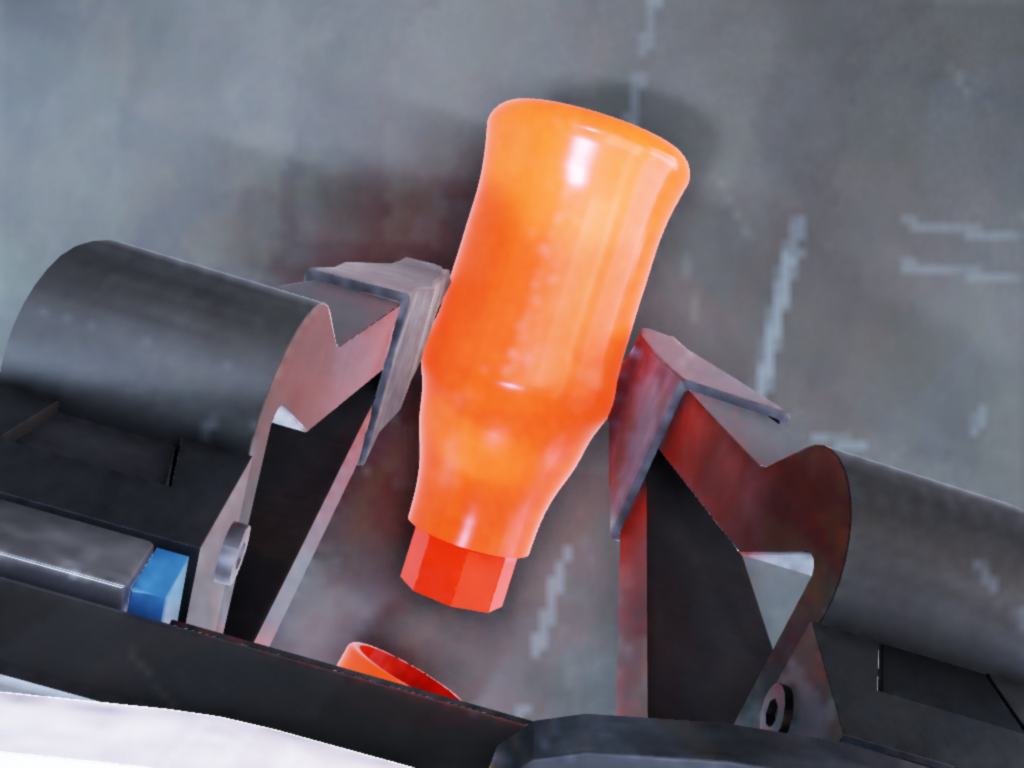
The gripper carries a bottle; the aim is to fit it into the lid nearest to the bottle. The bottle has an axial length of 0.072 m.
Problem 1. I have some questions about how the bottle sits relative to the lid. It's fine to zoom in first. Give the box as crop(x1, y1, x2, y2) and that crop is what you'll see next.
crop(160, 248, 680, 768)
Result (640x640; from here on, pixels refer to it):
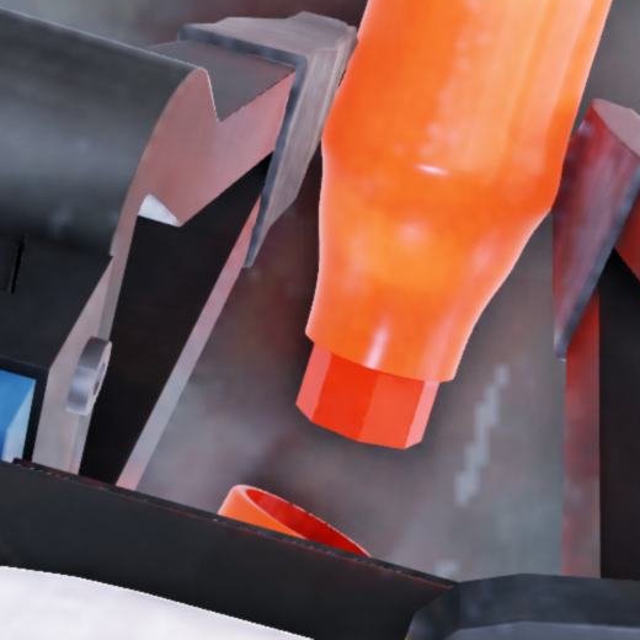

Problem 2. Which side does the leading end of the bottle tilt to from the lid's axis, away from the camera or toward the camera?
Away

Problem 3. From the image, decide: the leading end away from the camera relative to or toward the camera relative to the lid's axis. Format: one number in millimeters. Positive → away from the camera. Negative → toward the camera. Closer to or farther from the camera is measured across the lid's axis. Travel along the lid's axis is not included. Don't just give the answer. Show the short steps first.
Leading end at (358, 423), lid at (308, 525)
Gap along the axis ≈ 13.3 mm
Pushed straight in, it lands at (303, 521)
Its miss has a component of 1.7 px away from the camera
Scale that way ≈ 1.27 px/mm
Offset = 1.7 / 1.27 = 1.3 mm
=> 1.3

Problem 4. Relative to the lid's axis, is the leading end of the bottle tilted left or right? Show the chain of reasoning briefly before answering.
Leading end at (358, 423)
50 mm back along its center line: (481, 28)
If it were straight, that would be at (555, 72)
The difference has a component of 83.5 px left
At about 8.14 px/mm, that's 83.5 / 8.14 = 10.3 mm
Its rear end leans asin(10.3 / 50) = 12° that way, so its leading end points right
=> Right

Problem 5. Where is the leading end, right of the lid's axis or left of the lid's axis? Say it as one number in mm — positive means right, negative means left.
-0.8
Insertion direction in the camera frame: [-0.49, 0.86, -0.13]
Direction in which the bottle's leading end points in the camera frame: [-0.30, 0.95, 0.07]
